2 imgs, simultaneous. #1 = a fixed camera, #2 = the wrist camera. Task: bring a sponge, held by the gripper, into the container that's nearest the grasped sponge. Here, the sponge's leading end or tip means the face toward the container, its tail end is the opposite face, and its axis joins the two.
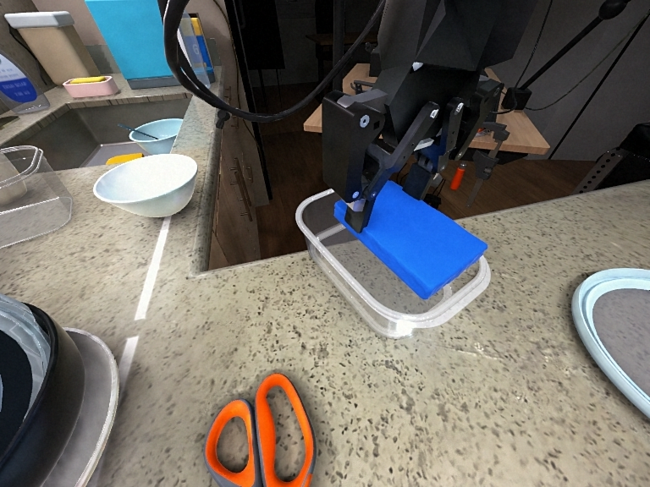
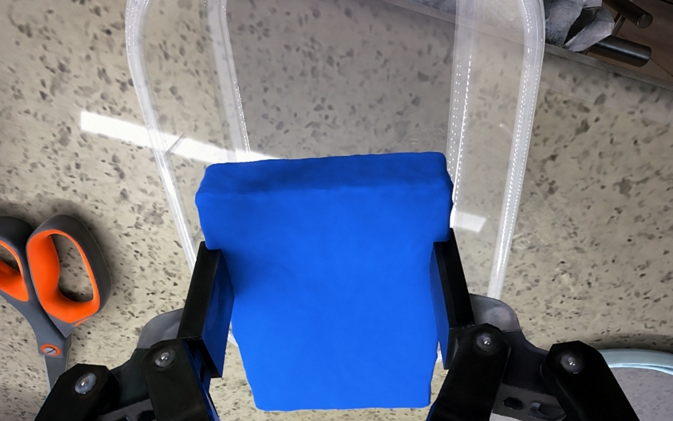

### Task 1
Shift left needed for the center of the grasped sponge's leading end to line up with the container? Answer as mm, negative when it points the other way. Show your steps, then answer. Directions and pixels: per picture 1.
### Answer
Leading end at [401, 235], container at [381, 231]
Gap along the axis ≈ 14.8 mm
Pushed straight in, it lands at [397, 246]
Its miss has a component of 19.5 px right
Scale that way ≈ 1.05 px/mm
Offset = 19.5 / 1.05 = 18.6 mm
Final answer: 18.6

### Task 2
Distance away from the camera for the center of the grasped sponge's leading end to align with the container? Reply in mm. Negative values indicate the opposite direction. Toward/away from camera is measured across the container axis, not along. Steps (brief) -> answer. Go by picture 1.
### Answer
Picture 1: leading end at [401, 235], container at [381, 231]
Picture 2: leading end at [335, 285], container at [340, 207]
Let g be the gap along the axis, d the offset away from picture 1's camera, and s the offset to the right in picture 1
s ≈ 18.7 mm
In picture 1 it looks -0.7 mm out along the axis: 0.74 g + 0.67 d - 0.03 s = -0.7
In picture 2 it looks 29.0 mm out along the axis: 0.58 g - 0.56 d + 0.59 s = 29.0
Solving: g = 14.9 mm, d = -16.7 mm
Final answer: 16.7

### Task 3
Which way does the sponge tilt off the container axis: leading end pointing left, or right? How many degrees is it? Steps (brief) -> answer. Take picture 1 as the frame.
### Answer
Leading end at [401, 235]
10 mm back along its center line: [403, 227]
If it were straight, that would be at [403, 227]
The difference has a component of 0.5 px right
At about 1.19 px/mm, that's 0.5 / 1.19 = 0.4 mm
Its tail end leans asin(0.4 / 10) = 2° that way, so its leading end points left
Final answer: Left, 2°
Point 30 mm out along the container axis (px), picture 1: [386, 207]
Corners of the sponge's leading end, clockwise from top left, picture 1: [331, 215], [386, 192], [482, 259], [423, 302]
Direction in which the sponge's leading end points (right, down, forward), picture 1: [-0.02, 0.68, 0.73]
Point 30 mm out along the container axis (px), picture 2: [335, 262]
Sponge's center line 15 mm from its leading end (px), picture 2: [334, 317]
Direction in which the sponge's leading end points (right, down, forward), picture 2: [0.03, -0.61, 0.79]
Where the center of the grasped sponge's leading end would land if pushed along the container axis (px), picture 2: [337, 258]
